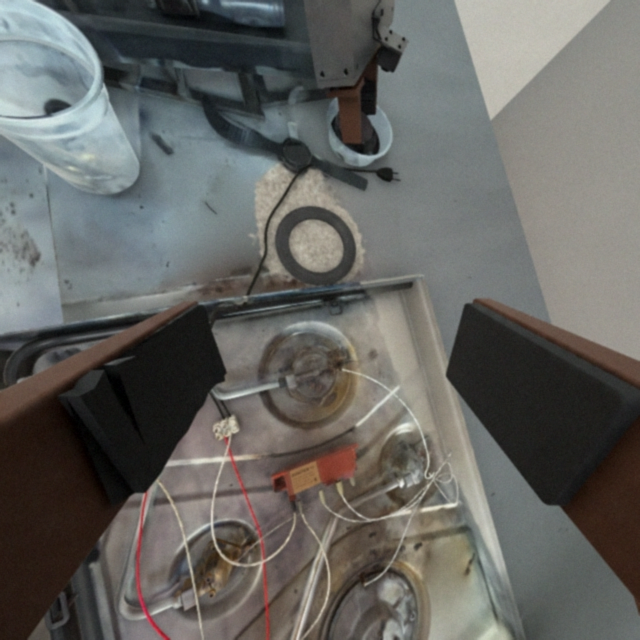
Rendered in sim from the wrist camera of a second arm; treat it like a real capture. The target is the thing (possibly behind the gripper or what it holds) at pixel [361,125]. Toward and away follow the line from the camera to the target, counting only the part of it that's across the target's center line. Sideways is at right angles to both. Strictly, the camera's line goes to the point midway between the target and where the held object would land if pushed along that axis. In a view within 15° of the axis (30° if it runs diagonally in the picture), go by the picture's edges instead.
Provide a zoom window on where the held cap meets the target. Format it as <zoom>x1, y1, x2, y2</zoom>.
<zoom>250, 50, 400, 200</zoom>
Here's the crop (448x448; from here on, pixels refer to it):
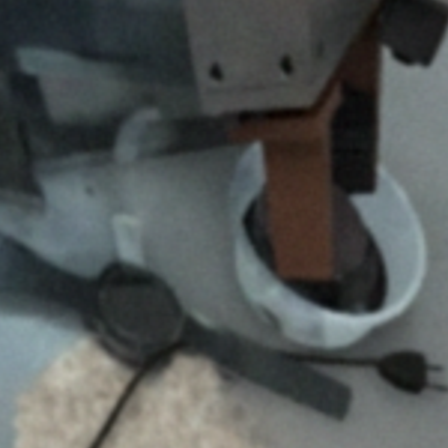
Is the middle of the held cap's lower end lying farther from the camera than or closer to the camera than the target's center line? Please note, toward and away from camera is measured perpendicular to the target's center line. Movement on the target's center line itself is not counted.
Closer
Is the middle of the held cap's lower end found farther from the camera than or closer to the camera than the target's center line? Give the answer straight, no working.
Closer
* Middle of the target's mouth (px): [332, 225]
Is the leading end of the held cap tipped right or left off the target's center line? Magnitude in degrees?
0°
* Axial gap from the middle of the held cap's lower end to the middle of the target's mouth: 12.7 mm
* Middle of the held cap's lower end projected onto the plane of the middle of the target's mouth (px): [300, 252]
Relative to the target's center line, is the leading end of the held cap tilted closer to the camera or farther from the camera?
Closer
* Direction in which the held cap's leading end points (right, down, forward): [-0.28, 0.19, 0.94]
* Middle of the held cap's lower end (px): [311, 227]
